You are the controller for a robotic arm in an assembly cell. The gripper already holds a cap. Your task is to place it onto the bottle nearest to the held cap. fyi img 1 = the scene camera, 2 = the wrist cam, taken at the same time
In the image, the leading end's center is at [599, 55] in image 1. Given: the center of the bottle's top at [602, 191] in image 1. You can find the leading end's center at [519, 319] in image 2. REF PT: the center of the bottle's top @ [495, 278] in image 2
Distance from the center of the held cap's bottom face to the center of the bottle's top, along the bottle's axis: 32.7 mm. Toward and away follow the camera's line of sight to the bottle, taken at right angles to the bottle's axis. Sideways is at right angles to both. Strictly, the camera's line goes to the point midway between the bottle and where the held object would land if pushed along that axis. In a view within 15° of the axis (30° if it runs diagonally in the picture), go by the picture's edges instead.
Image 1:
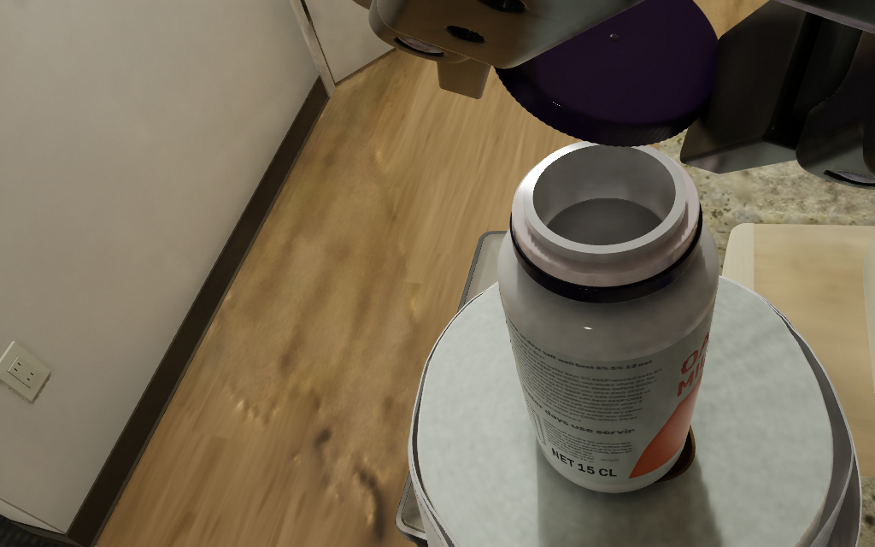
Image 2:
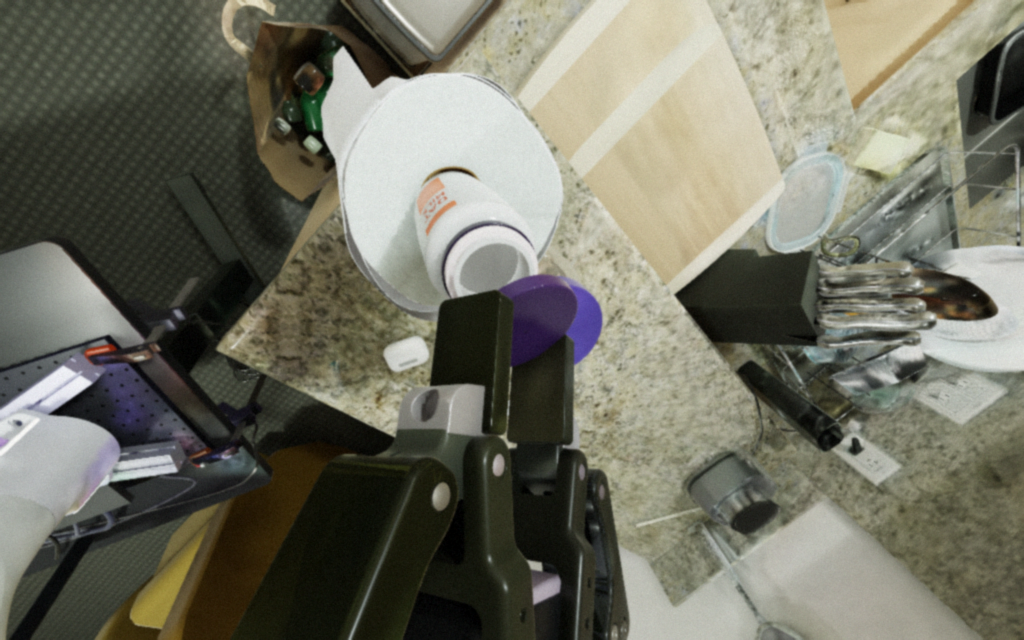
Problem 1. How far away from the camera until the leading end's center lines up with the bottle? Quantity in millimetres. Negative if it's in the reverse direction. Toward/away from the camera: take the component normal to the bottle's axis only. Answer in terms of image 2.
-0.2
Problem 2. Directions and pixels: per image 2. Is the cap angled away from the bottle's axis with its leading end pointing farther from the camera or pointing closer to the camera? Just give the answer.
closer
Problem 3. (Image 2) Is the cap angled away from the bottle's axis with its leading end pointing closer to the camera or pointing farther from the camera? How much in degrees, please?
22.0° closer
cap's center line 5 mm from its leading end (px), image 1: [610, 32]
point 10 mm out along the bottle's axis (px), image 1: [601, 154]
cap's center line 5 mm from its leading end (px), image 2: [526, 330]
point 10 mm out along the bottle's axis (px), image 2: [501, 289]
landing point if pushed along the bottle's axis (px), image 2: [495, 278]
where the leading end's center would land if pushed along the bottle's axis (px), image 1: [603, 191]
